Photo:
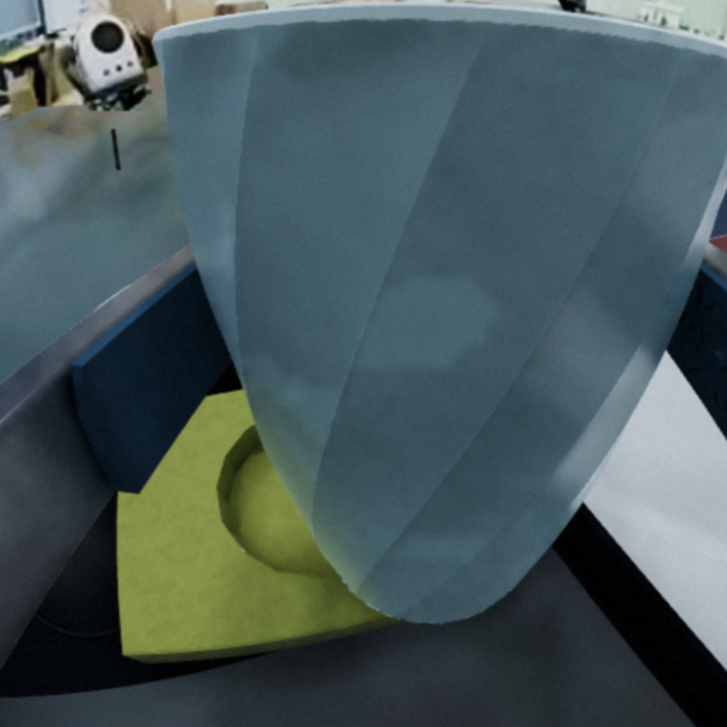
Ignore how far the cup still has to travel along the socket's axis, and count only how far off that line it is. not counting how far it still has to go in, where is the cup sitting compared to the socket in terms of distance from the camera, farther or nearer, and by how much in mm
nearer, 26.0 mm
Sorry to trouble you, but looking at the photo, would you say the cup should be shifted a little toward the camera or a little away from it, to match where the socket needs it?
away
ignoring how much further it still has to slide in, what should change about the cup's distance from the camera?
make it farther
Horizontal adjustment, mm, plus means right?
-31.9 mm
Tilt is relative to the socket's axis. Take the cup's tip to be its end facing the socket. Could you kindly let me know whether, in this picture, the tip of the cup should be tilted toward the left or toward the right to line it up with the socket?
The tip should be tilted toward the right.
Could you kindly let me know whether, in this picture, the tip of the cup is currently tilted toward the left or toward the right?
The tip is tilted toward the left.
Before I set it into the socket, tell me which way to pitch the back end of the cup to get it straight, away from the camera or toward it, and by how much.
Toward the camera by 9°
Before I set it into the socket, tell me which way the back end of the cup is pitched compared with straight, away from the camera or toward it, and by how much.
Away from the camera by 9°
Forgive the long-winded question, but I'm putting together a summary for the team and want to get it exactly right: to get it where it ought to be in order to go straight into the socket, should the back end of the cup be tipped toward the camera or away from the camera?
Toward
